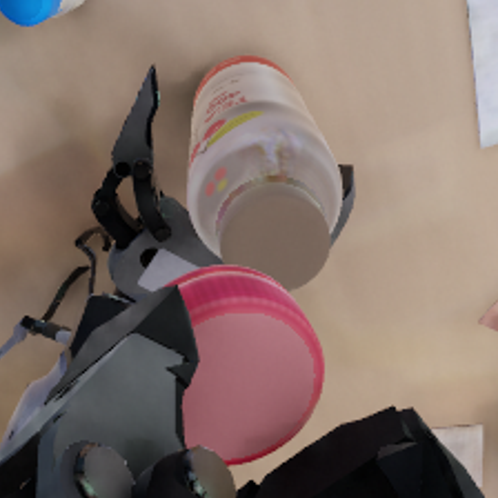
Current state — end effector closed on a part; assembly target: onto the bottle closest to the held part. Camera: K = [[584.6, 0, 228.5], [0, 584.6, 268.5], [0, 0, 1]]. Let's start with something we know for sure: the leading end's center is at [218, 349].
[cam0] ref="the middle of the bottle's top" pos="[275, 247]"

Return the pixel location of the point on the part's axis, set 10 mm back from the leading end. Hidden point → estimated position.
[227, 370]

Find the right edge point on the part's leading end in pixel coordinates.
[303, 330]

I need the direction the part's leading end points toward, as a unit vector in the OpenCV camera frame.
[-0.22, -0.33, 0.92]

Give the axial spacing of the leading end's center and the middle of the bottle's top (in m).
0.0670 m

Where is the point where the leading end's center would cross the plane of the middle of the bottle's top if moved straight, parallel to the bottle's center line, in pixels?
[215, 222]

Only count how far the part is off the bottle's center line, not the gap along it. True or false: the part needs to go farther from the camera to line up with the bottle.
True

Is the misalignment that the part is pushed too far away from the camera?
No

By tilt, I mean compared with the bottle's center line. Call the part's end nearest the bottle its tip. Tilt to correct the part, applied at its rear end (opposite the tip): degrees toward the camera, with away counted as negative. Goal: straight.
-9°

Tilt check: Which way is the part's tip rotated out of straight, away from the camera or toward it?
The tip is rotated 9° away from the camera.

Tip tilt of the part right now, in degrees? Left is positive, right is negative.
+12°

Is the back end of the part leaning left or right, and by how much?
Right, 12°

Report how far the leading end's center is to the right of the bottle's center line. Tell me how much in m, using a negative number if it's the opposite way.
-0.0189

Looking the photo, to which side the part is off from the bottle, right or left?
Left
